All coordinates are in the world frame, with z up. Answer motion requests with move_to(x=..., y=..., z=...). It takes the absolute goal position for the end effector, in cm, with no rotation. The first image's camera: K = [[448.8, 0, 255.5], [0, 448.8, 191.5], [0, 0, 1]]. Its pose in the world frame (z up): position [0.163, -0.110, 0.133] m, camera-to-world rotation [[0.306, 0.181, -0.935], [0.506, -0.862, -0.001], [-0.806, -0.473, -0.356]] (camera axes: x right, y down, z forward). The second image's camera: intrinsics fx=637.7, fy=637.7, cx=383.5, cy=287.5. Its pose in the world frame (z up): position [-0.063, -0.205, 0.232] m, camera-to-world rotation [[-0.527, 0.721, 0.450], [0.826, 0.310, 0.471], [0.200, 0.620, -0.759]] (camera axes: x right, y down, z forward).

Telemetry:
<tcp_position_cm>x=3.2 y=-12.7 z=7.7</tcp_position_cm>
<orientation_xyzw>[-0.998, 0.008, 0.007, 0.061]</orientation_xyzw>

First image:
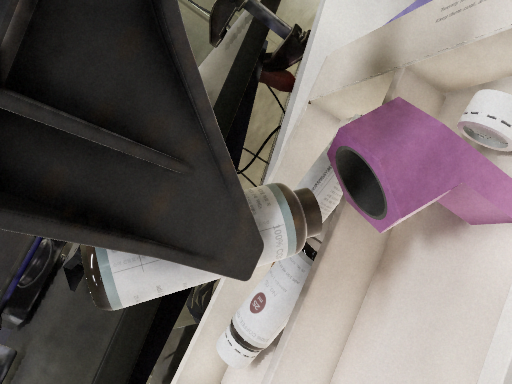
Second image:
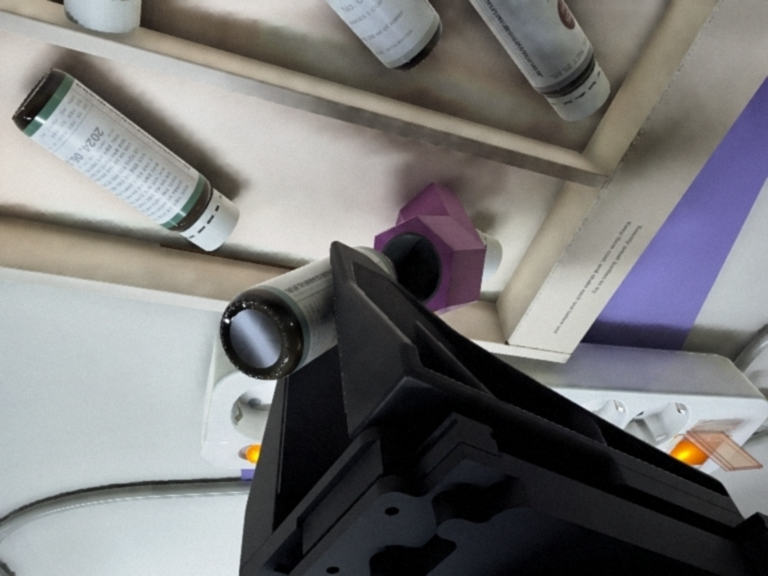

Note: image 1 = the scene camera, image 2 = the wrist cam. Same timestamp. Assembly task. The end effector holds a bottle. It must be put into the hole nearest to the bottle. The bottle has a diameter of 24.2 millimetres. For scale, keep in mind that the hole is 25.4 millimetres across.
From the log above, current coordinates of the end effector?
x=3.2 y=-12.7 z=7.7

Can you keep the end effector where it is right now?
move_to(x=3.2, y=-12.7, z=7.7)

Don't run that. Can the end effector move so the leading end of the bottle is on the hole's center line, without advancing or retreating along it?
move_to(x=3.1, y=-12.7, z=7.7)
